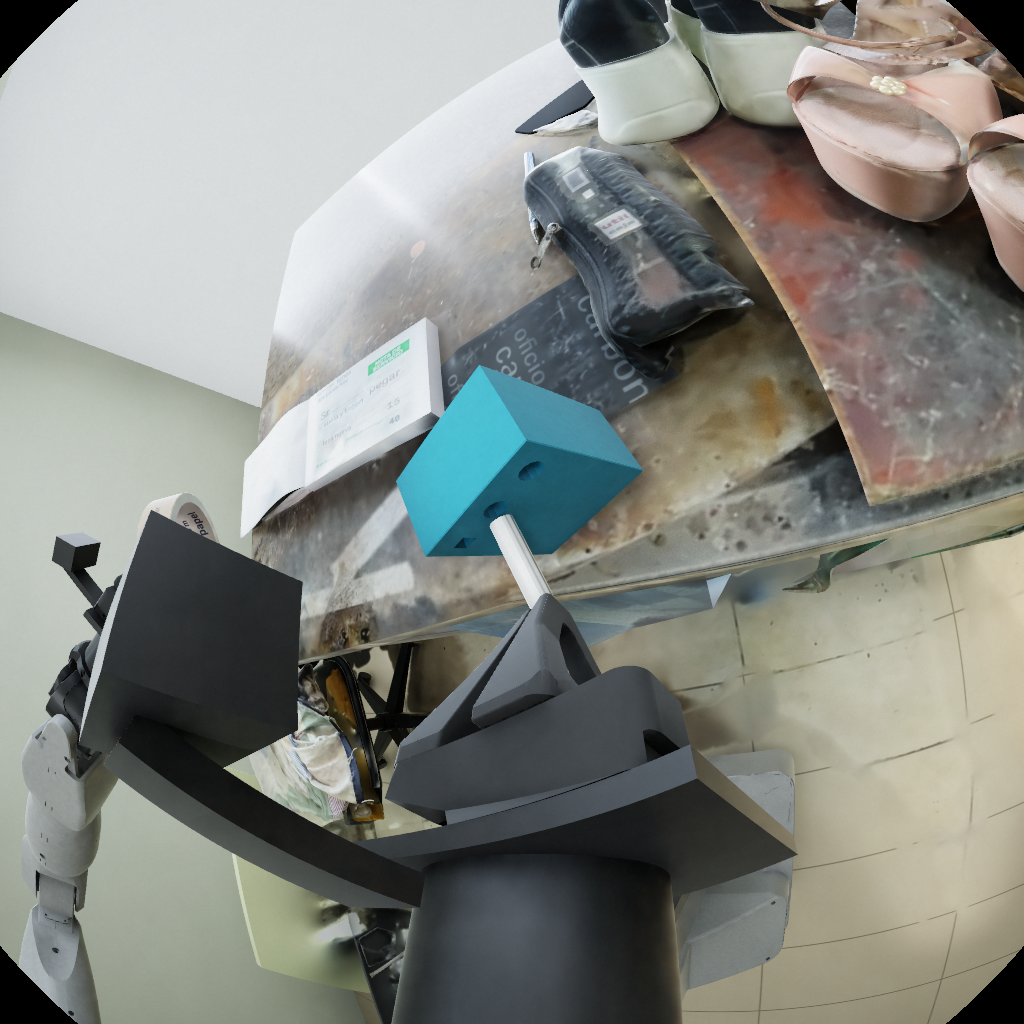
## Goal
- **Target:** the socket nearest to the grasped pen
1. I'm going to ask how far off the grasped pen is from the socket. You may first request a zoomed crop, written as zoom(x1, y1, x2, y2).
zoom(440, 480, 560, 600)
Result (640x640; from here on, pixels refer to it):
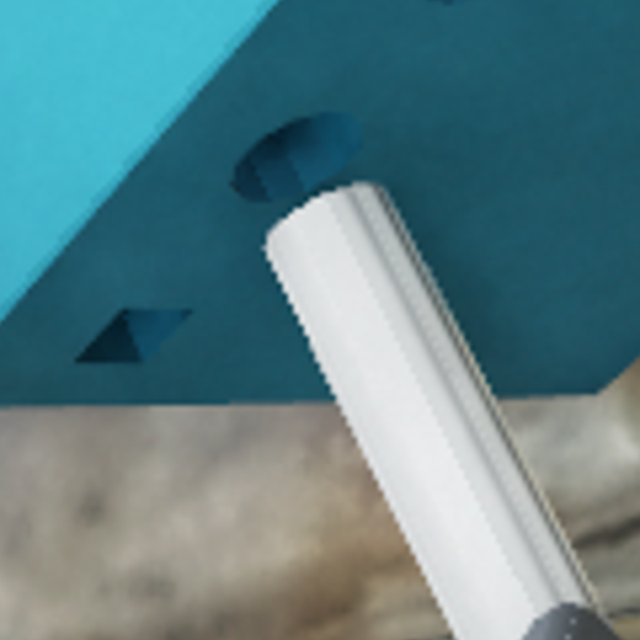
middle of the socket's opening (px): (298, 157)
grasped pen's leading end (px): (326, 221)
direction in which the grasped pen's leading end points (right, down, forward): [-0.43, -0.82, 0.38]
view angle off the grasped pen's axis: 68.4 deg
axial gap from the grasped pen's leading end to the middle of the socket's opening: 5 mm
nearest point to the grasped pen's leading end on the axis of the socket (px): (325, 209)
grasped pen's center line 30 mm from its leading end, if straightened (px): (502, 564)
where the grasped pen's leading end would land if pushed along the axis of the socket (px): (300, 169)
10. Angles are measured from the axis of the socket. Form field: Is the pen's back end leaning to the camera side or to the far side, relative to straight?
The back end leans 5.1° to the far side.
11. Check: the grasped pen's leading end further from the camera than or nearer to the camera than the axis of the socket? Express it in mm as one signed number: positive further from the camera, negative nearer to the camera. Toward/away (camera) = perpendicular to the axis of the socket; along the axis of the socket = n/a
2
